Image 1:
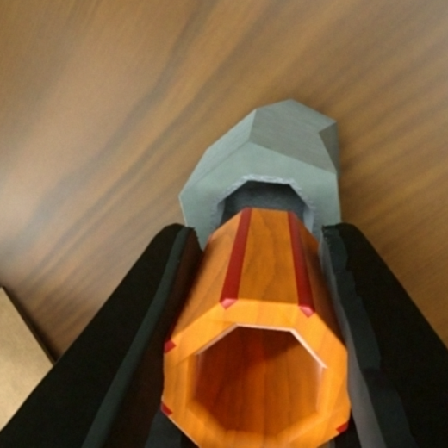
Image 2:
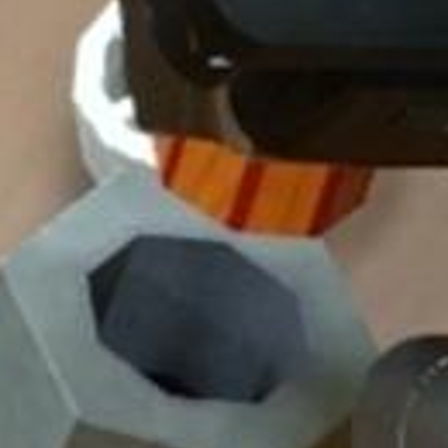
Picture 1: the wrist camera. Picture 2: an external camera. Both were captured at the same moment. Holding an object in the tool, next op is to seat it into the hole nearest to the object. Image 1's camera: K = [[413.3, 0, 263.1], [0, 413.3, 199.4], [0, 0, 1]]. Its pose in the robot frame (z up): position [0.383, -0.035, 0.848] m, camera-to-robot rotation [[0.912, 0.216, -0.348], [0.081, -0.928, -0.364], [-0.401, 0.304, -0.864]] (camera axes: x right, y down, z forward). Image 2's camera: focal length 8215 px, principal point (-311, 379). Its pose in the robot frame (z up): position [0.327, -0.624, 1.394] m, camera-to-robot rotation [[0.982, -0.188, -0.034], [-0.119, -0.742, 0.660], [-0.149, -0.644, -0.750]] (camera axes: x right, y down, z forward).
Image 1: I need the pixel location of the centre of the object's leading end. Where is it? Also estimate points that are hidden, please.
(263, 262)
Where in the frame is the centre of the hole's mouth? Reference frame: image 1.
(263, 227)
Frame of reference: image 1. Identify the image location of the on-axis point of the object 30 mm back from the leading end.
(259, 364)
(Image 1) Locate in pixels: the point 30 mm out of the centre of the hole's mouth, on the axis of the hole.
(259, 303)
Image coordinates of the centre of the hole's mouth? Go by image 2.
(198, 318)
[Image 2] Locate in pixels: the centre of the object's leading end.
(254, 169)
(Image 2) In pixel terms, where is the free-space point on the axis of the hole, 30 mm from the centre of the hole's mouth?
(283, 113)
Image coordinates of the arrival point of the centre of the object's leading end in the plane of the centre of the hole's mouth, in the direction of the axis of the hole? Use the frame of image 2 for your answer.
(198, 304)
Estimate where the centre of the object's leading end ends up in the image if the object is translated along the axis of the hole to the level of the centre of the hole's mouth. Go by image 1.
(265, 219)
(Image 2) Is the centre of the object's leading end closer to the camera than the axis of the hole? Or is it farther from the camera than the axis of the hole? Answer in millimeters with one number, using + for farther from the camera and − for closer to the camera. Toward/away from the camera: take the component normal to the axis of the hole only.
1.9
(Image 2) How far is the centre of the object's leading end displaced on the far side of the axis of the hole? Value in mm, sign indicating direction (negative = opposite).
1.9
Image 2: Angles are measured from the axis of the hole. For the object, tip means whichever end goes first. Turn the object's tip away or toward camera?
away
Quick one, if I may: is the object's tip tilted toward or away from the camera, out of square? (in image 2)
Toward
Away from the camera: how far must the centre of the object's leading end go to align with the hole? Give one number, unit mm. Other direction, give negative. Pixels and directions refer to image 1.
1.9
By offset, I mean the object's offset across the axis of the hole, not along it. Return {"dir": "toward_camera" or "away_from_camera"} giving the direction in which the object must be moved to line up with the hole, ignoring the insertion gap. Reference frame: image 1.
{"dir": "away_from_camera"}
